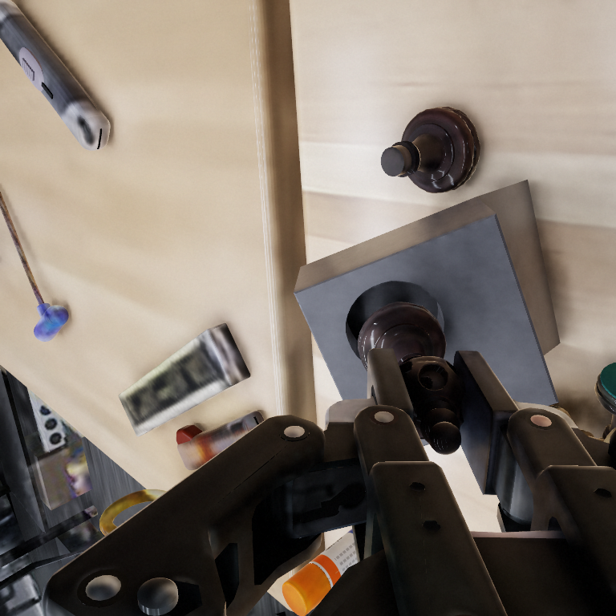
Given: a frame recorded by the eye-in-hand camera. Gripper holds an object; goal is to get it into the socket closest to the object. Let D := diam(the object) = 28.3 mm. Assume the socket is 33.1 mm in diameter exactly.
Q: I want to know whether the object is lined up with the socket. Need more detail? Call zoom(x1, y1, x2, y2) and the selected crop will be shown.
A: zoom(270, 180, 580, 490)
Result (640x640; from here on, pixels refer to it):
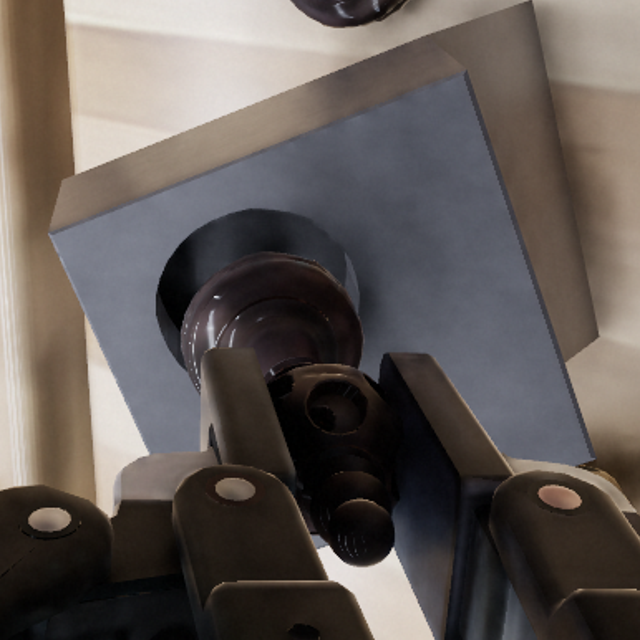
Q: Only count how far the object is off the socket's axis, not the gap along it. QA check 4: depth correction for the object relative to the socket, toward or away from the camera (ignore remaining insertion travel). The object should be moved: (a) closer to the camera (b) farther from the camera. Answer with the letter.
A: a
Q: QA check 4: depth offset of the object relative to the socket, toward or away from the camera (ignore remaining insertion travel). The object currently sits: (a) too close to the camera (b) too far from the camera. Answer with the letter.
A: b
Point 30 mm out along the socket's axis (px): (272, 382)
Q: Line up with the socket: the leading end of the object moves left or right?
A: Left
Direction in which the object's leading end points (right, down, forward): [-0.03, -0.28, 0.96]
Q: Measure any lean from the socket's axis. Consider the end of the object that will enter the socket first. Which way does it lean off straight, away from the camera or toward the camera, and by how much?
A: Away from the camera, 2.2°
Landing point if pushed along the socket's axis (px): (265, 322)
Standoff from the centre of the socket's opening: 5 mm
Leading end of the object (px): (267, 333)
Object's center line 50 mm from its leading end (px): (337, 468)
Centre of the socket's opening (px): (257, 304)
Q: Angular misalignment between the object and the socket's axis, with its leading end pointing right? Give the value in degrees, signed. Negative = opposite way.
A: -5.9
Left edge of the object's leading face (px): (181, 353)
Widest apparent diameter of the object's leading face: 175 px
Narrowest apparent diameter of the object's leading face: 161 px
